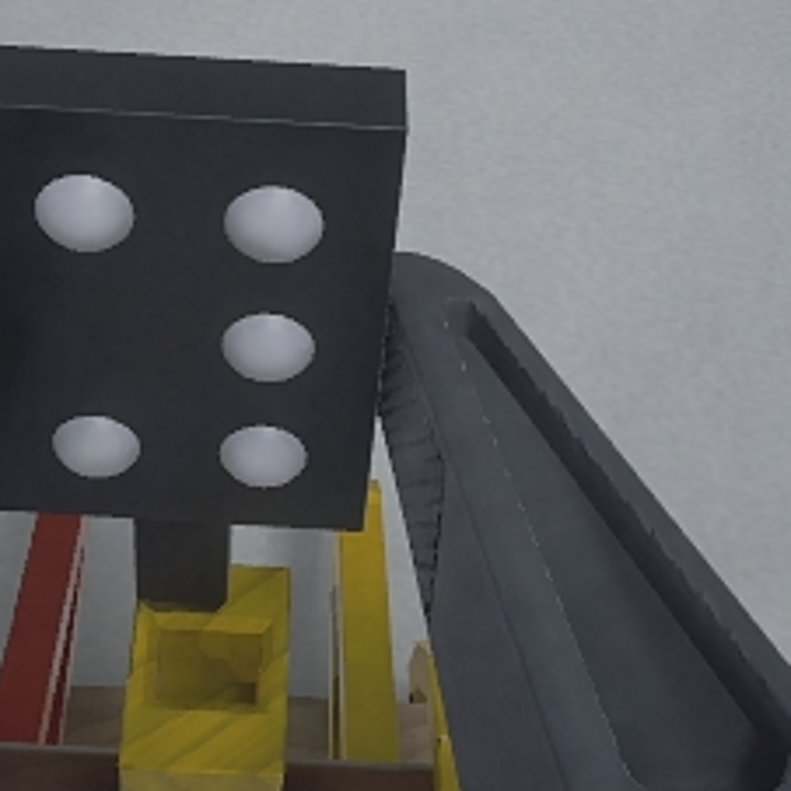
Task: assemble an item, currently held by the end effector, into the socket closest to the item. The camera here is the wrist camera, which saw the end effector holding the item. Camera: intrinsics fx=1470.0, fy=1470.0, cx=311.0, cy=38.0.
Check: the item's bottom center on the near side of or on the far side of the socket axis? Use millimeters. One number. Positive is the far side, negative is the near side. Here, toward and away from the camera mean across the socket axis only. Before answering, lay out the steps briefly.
Bottom at (184, 597), socket at (209, 662)
Gap along the axis ≈ 2.4 mm
Pushed straight in, it lands at (184, 607)
Its miss has a component of 54.3 px to the far side
Scale that way ≈ 11.39 px/mm
Offset = 54.3 / 11.39 = 4.8 mm
Final answer: +4.8
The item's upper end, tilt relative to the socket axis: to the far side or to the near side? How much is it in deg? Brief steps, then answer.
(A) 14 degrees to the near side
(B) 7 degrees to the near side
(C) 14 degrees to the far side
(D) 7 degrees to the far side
Bottom at (184, 597)
50 mm back along its center line: (184, 164)
If it were straight, that would be at (188, 299)
The difference has a component of 147.2 px to the far side
At about 12.49 px/mm, that's 147.2 / 12.49 = 11.8 mm
Its upper end leans asin(11.8 / 50) = 14° that way, so its bottom points to the near side
Final answer: C
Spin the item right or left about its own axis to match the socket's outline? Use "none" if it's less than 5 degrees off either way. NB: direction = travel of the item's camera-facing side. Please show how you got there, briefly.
Across its bottom, its midline runs from (145, 595) to (223, 600)
Matched to the socket, that would run from (145, 596) to (223, 599)
So it's rolled about 1° left
Final answer: none
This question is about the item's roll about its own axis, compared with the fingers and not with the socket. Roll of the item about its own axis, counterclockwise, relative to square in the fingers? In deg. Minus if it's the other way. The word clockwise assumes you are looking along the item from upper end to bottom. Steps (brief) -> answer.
Across its bottom, its midline runs from (145, 595) to (223, 600)
Square in the fingers, that would run from (144, 600) to (223, 594)
So it's rolled about 9° clockwise
Final answer: -9
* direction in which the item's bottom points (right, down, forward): [-0.05, 0.82, 0.57]
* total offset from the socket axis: 5.3 mm
